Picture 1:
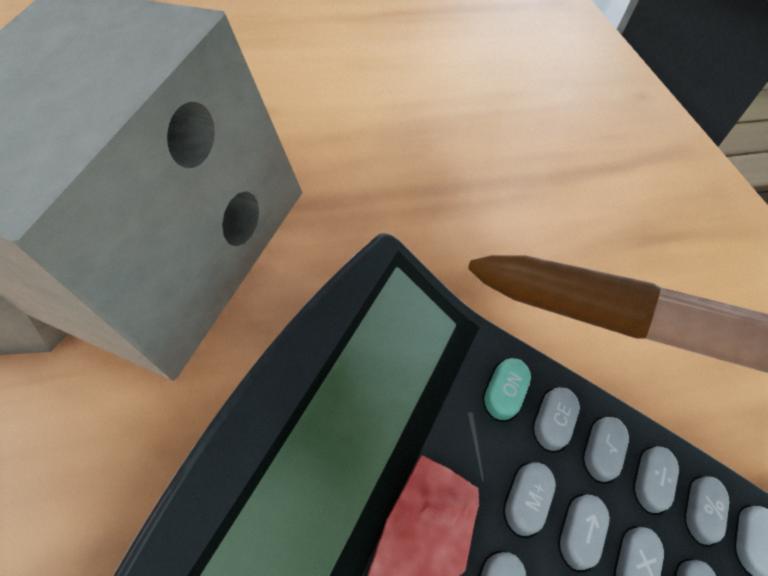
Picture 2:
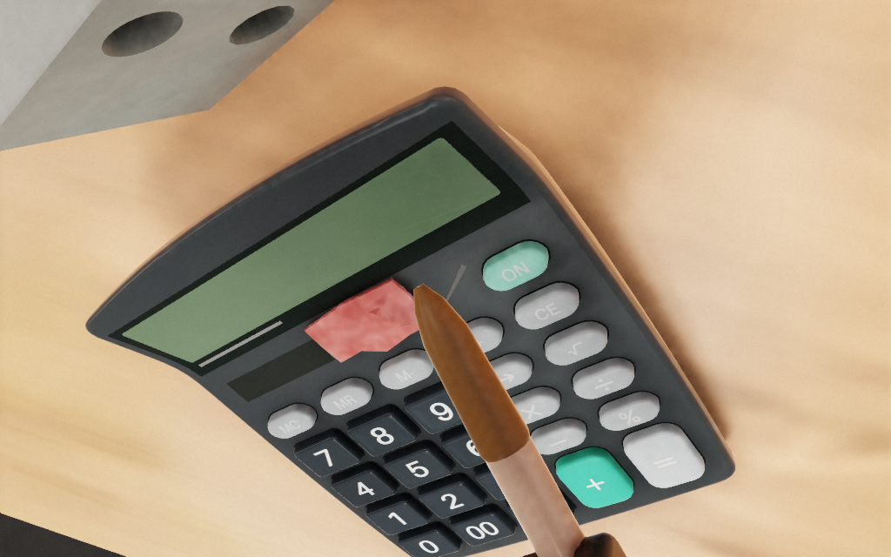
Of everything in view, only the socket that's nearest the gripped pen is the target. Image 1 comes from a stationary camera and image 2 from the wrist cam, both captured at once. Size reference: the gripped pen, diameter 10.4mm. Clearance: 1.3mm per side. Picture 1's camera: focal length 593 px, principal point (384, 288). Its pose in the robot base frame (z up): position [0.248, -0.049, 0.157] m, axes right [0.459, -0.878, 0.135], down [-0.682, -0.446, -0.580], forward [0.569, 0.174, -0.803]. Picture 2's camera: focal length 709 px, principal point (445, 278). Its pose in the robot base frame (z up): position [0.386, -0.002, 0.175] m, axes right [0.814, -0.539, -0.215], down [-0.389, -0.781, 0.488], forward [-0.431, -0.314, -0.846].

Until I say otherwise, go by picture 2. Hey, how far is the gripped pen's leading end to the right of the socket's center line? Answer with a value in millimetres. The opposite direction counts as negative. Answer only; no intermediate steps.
2.7
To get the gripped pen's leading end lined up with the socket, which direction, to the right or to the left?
left
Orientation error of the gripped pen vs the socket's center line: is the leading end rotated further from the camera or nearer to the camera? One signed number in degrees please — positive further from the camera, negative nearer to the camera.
1
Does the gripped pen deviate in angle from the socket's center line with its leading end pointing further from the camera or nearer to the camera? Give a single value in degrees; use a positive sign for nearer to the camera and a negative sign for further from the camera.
-1
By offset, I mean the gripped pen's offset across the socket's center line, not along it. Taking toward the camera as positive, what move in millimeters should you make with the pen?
-3.7 mm
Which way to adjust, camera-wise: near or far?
Far.
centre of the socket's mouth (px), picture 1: (241, 219)
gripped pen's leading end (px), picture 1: (470, 264)
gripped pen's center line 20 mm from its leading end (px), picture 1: (571, 291)
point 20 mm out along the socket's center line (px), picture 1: (314, 241)
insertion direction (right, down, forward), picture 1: [-0.88, -0.28, 0.37]
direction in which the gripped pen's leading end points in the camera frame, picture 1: [-0.89, -0.27, 0.37]
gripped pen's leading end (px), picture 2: (418, 286)
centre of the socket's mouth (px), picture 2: (262, 25)
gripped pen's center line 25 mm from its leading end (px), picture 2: (483, 404)
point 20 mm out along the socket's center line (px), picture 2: (315, 125)
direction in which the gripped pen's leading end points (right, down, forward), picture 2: [-0.48, -0.88, -0.07]
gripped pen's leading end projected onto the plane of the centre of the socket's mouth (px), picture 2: (271, 12)
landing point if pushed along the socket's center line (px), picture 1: (249, 201)
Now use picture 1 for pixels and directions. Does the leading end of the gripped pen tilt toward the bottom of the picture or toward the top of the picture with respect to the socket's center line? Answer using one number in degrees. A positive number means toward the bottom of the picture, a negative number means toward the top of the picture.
1
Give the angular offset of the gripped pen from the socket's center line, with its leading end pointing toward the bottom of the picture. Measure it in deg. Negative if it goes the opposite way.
1
